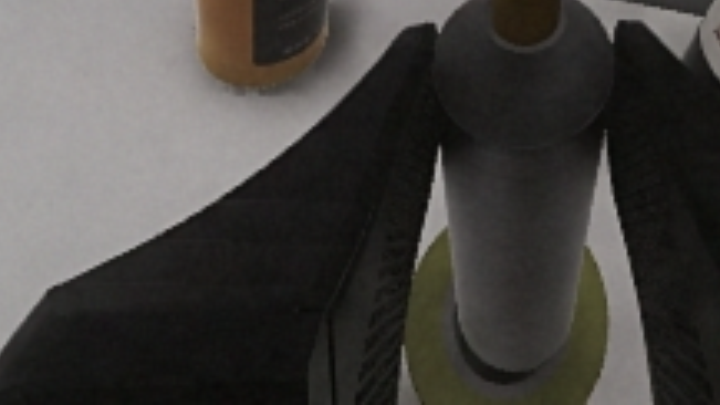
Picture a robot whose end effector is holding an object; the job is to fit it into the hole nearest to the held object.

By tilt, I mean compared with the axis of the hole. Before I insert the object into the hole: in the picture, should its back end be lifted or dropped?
Dropped
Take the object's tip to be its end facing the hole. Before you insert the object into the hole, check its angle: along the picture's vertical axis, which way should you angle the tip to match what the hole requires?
Up
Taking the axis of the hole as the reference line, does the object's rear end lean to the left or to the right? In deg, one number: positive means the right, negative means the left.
-1
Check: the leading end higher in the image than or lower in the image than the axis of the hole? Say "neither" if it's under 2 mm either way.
neither
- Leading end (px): (516, 299)
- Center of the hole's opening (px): (507, 314)
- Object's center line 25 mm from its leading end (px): (517, 256)
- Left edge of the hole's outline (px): (453, 314)
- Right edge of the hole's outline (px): (560, 314)
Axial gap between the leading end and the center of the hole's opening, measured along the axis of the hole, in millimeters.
Can't tell exactly when looking along the axis: probably 16 to 40 mm. A side view would help.
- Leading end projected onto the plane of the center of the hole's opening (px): (514, 312)
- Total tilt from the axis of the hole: 11°
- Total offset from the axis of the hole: 2.0 mm
